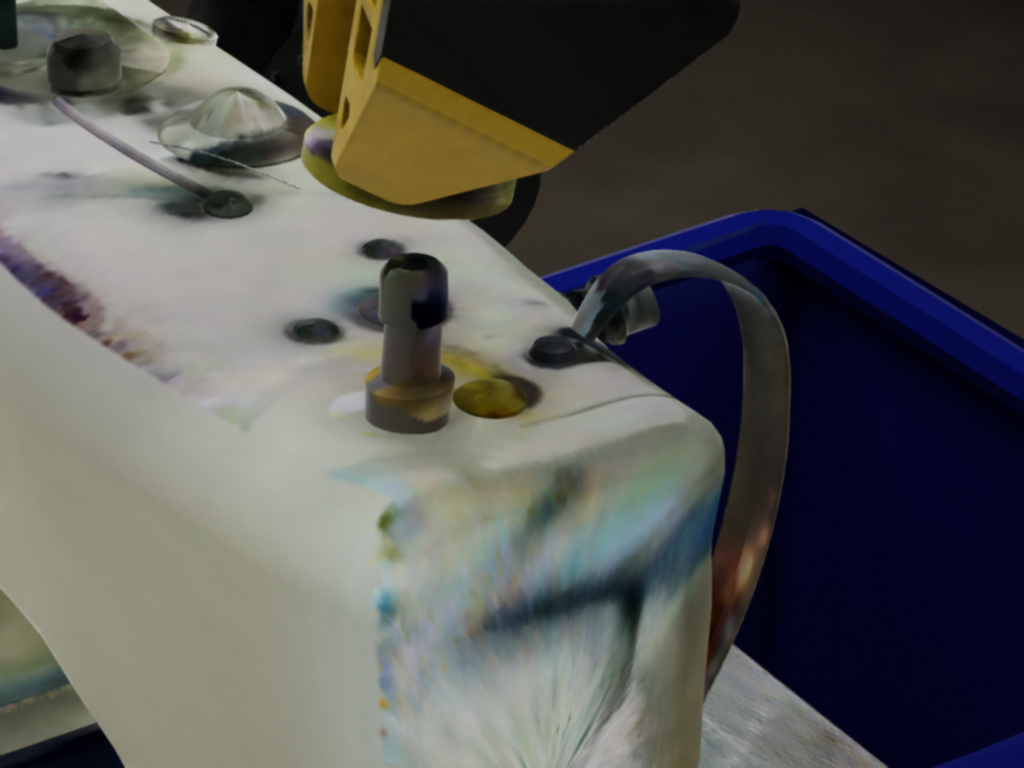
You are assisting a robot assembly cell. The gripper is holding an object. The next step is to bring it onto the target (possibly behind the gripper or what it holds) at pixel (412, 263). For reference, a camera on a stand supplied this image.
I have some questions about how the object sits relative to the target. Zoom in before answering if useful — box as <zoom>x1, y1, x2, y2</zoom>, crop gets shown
<zoom>240, 30, 590, 380</zoom>
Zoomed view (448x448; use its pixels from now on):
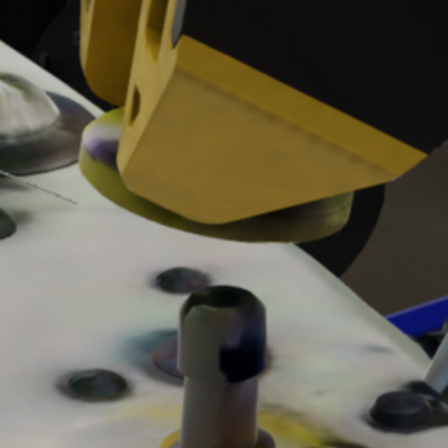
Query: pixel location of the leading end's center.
(213, 190)
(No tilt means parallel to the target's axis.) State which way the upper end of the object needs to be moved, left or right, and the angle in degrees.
Left, 10 degrees
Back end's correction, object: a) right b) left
b
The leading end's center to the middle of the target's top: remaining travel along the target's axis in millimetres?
15.3 mm
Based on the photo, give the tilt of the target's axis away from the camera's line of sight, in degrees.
64 degrees
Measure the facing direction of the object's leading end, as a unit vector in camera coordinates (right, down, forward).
[-0.19, 0.88, 0.43]
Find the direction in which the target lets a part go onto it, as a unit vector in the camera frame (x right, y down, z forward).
[-0.02, 0.88, 0.47]
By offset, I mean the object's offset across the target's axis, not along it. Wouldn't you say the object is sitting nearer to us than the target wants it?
No
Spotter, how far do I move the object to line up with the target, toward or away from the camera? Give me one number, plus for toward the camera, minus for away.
+2.0 mm
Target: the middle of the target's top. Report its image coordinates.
(221, 298)
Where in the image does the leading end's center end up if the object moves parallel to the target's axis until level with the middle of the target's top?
(213, 292)
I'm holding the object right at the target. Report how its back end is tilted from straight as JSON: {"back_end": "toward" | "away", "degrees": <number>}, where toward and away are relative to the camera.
{"back_end": "away", "degrees": 2}
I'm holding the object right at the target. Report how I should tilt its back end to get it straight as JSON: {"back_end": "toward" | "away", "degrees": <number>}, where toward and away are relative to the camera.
{"back_end": "toward", "degrees": 2}
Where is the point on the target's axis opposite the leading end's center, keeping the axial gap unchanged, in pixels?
(221, 196)
